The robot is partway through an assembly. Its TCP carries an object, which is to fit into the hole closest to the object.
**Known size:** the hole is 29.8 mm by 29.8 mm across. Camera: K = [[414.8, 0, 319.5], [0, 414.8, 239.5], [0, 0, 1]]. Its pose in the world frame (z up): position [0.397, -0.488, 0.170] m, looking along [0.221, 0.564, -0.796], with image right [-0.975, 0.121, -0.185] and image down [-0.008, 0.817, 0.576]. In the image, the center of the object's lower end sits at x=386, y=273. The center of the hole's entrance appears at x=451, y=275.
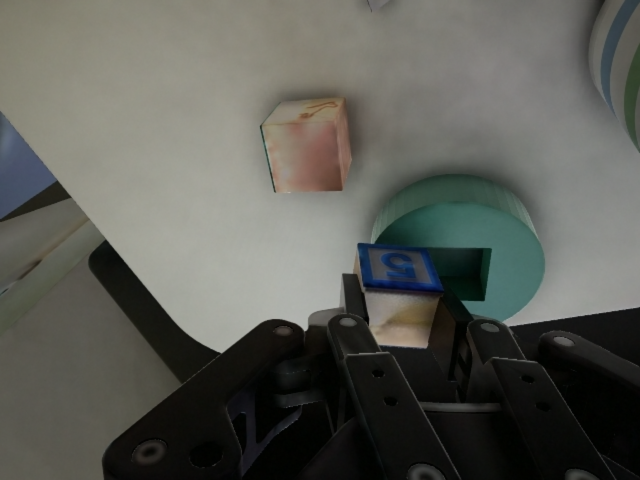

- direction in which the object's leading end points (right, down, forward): [0.01, -0.52, 0.86]
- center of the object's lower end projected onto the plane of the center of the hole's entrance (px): x=387, y=258
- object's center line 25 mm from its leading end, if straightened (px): x=382, y=316
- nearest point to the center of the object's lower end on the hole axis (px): x=453, y=291
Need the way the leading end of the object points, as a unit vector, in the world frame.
[0.19, 0.06, -0.98]
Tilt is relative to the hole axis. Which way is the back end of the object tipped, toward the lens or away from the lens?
Toward the lens
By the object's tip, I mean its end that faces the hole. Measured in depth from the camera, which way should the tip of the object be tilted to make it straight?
Toward the camera
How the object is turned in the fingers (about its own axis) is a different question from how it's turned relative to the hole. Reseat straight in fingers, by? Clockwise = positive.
-2°
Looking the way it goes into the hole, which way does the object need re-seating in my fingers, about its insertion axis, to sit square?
Counterclockwise
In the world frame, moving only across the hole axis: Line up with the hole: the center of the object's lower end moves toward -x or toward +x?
-x
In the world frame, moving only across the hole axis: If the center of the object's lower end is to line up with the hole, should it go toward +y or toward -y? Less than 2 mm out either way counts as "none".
+y
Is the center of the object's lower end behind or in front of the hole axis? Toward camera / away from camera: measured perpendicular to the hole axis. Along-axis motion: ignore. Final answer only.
in front
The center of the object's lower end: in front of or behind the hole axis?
in front
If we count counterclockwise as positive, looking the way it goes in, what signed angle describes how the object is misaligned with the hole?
-12°
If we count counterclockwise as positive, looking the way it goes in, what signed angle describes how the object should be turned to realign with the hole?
12°
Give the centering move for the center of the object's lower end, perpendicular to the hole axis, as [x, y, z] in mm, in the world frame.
[-27.4, 8.7, 0.0]
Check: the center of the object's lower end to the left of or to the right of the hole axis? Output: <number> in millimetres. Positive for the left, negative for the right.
27.2
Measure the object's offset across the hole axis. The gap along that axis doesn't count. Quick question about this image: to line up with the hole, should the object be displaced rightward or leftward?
It should be displaced rightward.
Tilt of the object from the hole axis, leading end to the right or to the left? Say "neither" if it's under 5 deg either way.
left
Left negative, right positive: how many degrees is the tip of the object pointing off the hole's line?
-11°
